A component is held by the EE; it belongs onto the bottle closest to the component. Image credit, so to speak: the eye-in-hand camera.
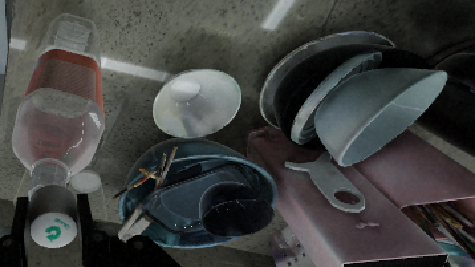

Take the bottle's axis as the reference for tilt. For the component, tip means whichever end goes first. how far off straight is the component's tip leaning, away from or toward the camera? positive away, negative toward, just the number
+14°
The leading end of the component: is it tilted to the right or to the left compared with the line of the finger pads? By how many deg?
0°
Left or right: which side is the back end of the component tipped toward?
Right
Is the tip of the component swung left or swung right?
It's swung left.
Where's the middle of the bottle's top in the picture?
(46, 197)
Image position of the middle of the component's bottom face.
(52, 204)
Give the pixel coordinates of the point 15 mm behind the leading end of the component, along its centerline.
(52, 220)
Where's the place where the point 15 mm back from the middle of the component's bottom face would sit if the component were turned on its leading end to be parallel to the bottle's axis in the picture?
(50, 224)
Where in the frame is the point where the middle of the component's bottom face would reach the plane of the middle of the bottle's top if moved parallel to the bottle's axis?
(53, 197)
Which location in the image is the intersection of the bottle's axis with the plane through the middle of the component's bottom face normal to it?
(45, 204)
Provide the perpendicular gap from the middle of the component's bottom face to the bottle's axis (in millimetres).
5.2
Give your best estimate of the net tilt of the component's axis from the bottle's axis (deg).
15
